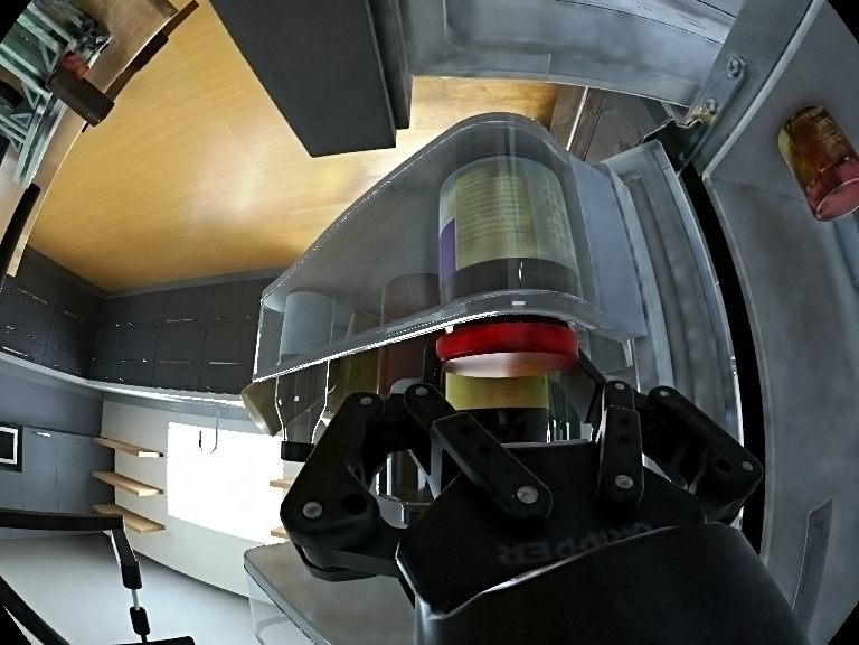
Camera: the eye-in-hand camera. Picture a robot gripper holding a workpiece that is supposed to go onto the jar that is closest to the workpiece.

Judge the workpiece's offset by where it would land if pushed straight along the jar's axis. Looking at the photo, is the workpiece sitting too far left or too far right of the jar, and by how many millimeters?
Too far left, 3.0 mm
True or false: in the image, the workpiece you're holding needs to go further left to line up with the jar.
False
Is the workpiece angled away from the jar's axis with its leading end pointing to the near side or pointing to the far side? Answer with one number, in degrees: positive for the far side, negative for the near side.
0
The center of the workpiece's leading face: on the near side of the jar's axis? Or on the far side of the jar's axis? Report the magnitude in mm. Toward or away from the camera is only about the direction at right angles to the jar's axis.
Near side, 3.2 mm
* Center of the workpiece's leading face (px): (506, 343)
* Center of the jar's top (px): (513, 341)
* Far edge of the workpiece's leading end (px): (508, 357)
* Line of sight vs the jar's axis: 76°
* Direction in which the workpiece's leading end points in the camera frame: [0.02, -0.95, 0.30]
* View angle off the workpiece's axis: 76°
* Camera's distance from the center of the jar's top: 16.4 cm
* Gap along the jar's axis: 1.7 mm
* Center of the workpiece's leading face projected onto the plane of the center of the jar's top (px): (506, 339)
